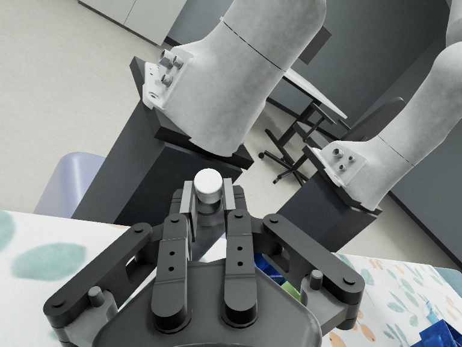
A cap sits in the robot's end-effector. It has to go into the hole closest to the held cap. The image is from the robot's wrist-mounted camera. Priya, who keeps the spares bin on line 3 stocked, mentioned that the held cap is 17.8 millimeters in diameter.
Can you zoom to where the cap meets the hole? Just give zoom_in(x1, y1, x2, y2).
zoom_in(170, 140, 270, 240)
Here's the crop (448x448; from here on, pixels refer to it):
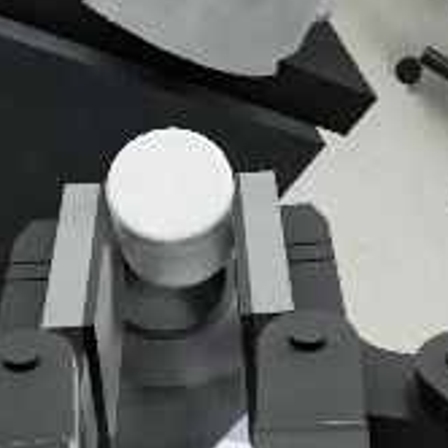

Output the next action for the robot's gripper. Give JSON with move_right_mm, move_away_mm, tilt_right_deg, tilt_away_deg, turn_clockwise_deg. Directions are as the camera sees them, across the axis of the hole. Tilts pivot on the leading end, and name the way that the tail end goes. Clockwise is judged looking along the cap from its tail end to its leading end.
{"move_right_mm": -1.7, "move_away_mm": -0.6, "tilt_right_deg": 5, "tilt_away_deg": 11, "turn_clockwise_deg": 0}
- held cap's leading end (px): (177, 232)
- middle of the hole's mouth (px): (163, 275)
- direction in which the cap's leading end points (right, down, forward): [0.00, 0.44, 0.90]
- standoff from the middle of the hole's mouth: 11.4 mm
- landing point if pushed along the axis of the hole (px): (174, 272)
